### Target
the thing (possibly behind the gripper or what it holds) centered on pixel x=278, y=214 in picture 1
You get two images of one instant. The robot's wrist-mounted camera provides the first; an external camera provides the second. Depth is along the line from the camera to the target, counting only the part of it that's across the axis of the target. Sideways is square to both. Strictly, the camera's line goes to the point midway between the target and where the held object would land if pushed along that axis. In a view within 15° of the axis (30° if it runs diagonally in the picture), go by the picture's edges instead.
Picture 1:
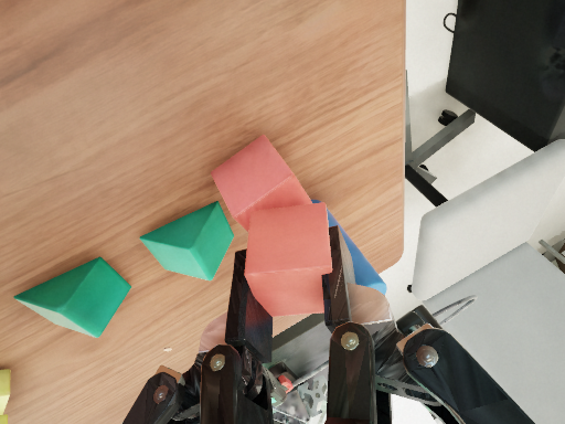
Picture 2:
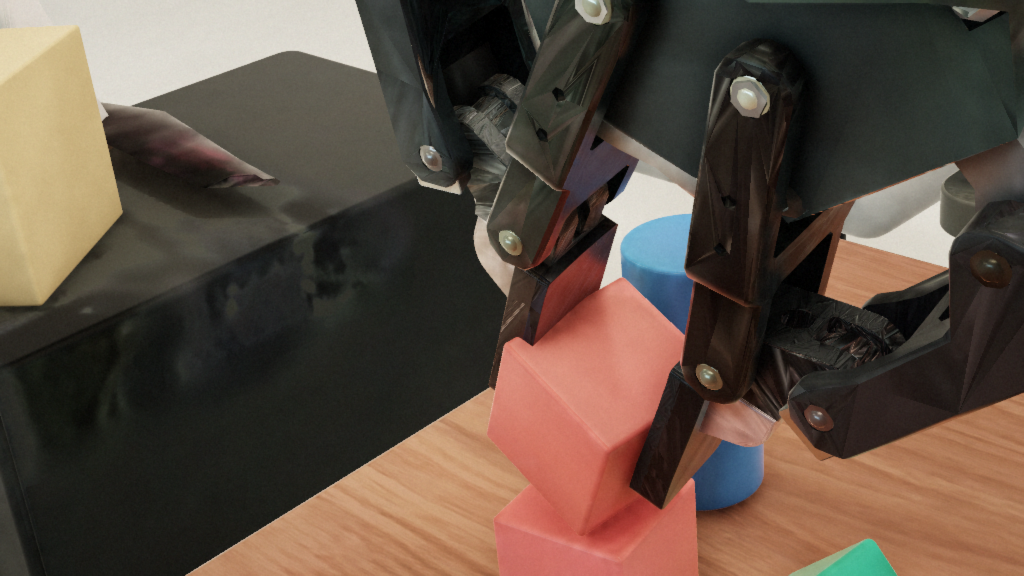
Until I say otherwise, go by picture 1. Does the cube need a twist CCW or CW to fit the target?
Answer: It needs a 15.9° twist CCW.
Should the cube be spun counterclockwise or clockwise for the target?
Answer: Counterclockwise
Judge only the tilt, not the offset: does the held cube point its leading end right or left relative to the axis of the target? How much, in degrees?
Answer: Right, 23.6 degrees
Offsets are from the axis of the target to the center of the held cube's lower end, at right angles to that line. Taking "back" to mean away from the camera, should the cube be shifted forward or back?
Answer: forward
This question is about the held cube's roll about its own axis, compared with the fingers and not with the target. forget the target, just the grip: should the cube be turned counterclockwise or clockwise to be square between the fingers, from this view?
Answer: counterclockwise
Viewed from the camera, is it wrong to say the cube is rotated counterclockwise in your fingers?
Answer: Yes
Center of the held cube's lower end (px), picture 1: [293, 231]
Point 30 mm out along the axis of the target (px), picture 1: [313, 269]
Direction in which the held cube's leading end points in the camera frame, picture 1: [0.00, -0.73, 0.69]
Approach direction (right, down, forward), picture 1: [-0.43, -0.66, 0.62]
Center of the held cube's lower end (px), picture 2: [588, 449]
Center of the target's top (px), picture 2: [594, 497]
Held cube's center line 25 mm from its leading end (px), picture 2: [612, 371]
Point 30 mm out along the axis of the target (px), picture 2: [583, 365]
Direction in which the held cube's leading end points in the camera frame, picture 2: [-0.13, 0.65, 0.75]
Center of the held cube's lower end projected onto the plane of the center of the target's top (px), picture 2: [592, 491]
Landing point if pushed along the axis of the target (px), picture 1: [282, 214]
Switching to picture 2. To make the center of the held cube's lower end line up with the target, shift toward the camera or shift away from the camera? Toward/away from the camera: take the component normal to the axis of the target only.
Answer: Toward
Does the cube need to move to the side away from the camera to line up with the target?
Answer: No
